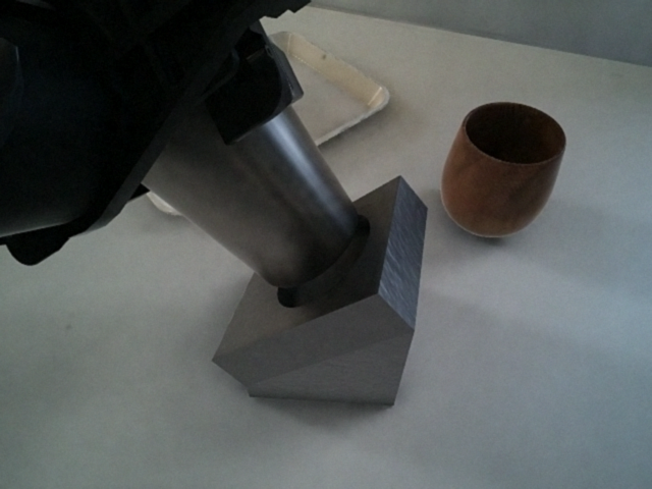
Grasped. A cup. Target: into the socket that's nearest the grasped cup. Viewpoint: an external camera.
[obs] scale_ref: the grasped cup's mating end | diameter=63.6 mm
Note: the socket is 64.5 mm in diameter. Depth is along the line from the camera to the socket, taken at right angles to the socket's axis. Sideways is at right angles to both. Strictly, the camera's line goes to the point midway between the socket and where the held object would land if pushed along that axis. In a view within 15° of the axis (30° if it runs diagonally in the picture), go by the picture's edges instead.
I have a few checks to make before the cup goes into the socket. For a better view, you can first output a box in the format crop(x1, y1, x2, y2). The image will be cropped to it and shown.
crop(100, 40, 410, 350)
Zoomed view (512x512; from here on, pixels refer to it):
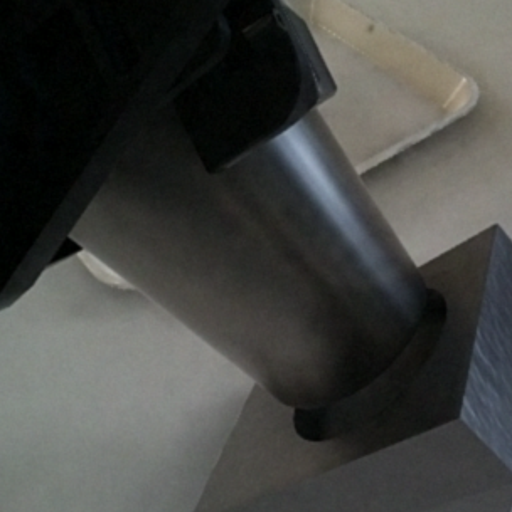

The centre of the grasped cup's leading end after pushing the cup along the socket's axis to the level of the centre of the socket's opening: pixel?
[363, 350]

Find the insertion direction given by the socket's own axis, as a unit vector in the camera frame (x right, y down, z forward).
[0.64, 0.66, 0.39]

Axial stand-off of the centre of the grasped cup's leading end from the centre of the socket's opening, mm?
7.9 mm

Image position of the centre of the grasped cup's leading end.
[347, 334]

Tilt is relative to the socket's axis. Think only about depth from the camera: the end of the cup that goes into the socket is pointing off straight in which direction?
Away from the camera

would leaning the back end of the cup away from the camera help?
yes

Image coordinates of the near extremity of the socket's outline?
[399, 393]

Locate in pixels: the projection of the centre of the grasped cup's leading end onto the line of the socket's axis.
[351, 345]

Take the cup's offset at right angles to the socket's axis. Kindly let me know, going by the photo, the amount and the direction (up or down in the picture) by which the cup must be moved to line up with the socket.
Down, 1.7 mm

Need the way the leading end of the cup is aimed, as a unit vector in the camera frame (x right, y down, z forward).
[0.55, 0.63, 0.55]

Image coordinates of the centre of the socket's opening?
[367, 361]

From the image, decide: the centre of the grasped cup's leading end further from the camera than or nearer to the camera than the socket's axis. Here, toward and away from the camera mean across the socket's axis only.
further

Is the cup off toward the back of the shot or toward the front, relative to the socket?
Toward the back
